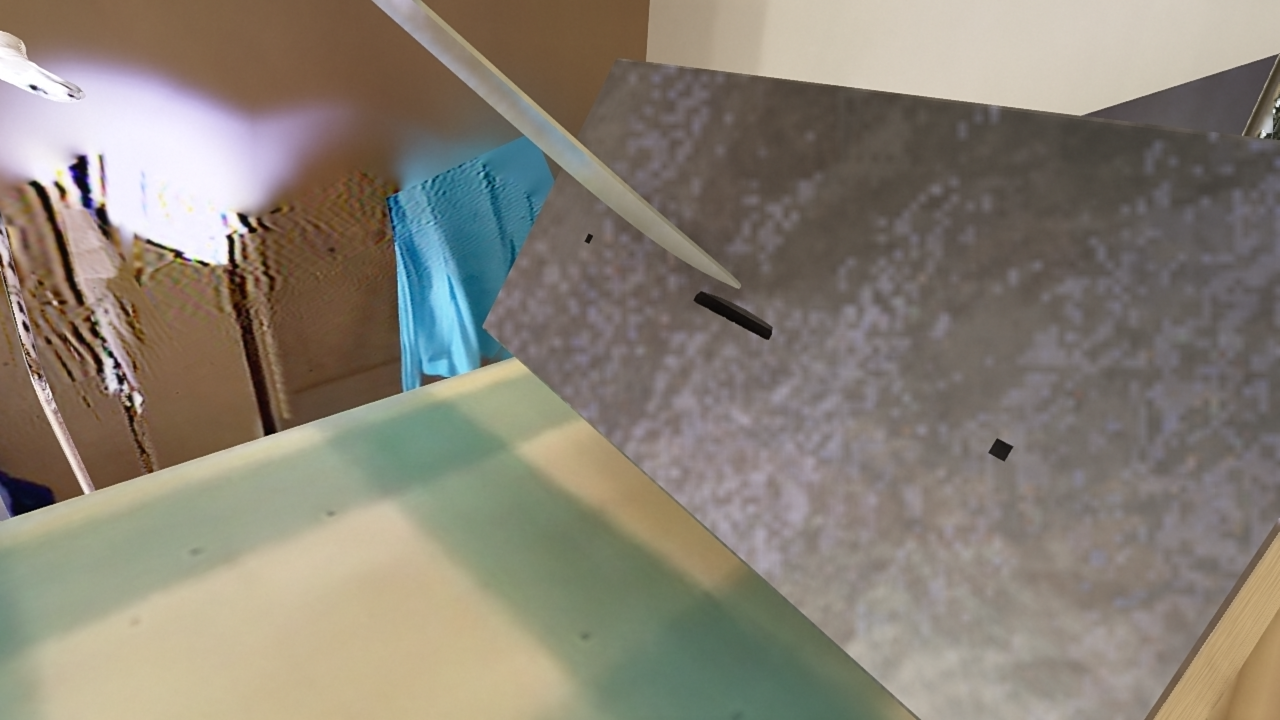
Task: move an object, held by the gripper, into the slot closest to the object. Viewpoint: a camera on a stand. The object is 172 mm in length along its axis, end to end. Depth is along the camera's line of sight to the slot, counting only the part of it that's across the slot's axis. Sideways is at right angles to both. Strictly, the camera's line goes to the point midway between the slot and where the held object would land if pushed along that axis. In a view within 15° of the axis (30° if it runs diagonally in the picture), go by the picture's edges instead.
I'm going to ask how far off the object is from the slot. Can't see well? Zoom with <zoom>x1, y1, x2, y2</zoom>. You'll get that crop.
<zoom>420, 0, 1000, 580</zoom>
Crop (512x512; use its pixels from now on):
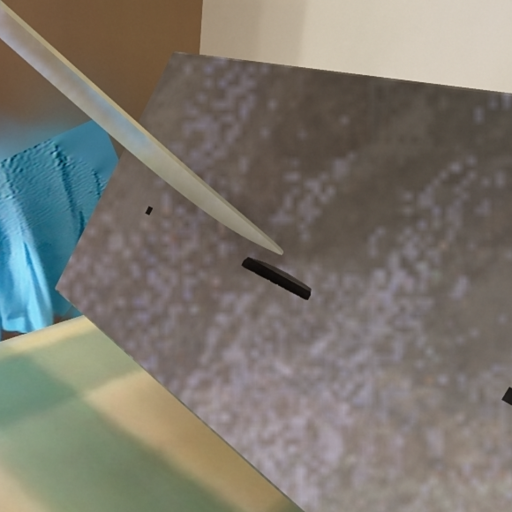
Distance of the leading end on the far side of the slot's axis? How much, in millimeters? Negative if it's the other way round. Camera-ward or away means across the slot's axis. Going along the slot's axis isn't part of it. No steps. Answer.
1.7
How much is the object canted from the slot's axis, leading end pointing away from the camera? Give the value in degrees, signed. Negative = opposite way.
3
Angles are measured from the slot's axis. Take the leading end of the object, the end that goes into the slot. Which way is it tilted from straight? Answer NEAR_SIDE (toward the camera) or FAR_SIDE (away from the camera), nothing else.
FAR_SIDE
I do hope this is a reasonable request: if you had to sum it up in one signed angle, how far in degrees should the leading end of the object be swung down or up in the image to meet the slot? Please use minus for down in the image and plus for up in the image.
+4°
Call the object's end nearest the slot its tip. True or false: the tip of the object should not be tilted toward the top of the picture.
False
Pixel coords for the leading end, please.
(268, 247)
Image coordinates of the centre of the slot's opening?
(275, 275)
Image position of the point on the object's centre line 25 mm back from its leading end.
(168, 172)
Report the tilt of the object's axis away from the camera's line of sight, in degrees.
41
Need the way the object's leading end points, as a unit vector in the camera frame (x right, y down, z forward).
[0.61, 0.31, 0.73]
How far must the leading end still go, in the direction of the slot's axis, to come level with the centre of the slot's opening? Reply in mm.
3.1 mm
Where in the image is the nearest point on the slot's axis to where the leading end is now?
(264, 269)
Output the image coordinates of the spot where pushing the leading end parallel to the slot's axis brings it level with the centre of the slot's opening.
(279, 254)
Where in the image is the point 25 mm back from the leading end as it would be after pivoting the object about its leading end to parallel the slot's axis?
(156, 180)
